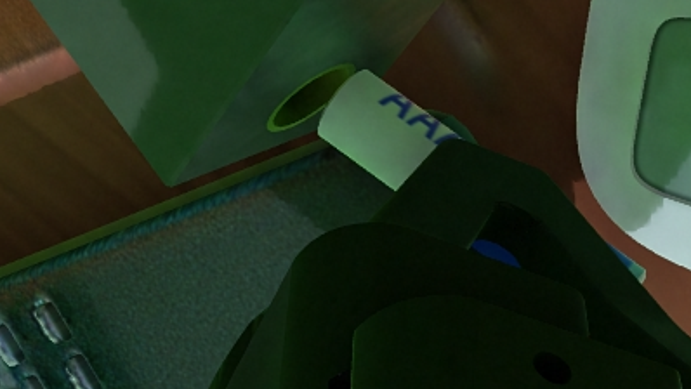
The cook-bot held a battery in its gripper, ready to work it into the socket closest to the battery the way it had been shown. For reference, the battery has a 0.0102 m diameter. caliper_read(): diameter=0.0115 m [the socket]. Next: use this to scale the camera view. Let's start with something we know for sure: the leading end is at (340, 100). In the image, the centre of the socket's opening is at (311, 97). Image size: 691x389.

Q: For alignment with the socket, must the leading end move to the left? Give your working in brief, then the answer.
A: Leading end at (340, 100), socket at (311, 97)
Gap along the axis ≈ 2.0 mm
Pushed straight in, it lands at (331, 88)
Its miss has a component of 21.4 px to the right
Scale that way ≈ 7.94 px/mm
Offset = 21.4 / 7.94 = 2.7 mm
Answer: yes
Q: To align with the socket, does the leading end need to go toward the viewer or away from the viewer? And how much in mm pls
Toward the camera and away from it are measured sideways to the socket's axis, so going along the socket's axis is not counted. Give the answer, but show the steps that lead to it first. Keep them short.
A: Leading end at (340, 100), socket at (311, 97)
Gap along the axis ≈ 2.0 mm
Pushed straight in, it lands at (331, 88)
Its miss has a component of 3.8 px away from the viewer
Scale that way ≈ 2.29 px/mm
Offset = 3.8 / 2.29 = 1.7 mm
Answer: 1.7 mm toward
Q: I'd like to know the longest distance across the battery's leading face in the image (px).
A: 81
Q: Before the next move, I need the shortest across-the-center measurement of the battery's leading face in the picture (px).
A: 21
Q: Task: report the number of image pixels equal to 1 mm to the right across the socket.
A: 8.0
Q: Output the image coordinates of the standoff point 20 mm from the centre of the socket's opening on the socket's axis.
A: (405, 222)
